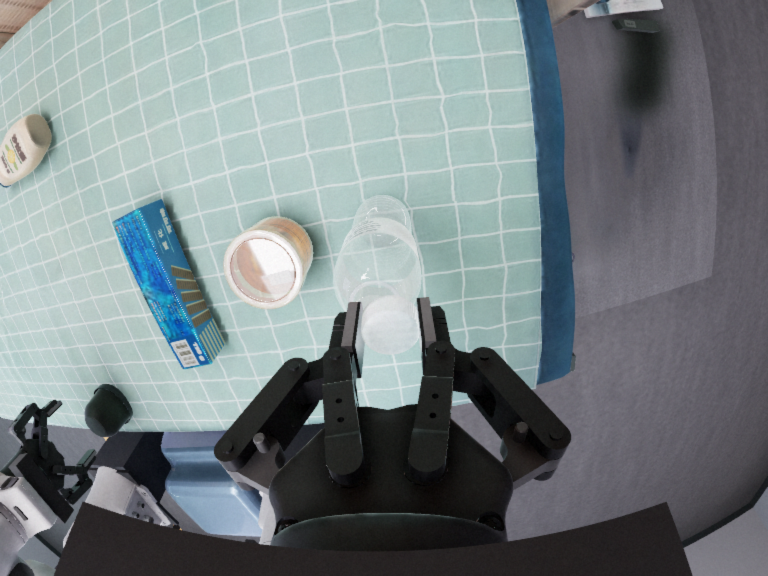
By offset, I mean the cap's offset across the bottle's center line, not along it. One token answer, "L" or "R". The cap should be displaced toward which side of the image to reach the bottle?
L
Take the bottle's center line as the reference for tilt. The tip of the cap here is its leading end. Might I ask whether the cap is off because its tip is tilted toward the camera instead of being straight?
Yes
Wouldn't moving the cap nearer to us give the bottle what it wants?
No
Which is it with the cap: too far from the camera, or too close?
Too close to the camera, 2.2 mm.
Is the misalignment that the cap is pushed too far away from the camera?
No
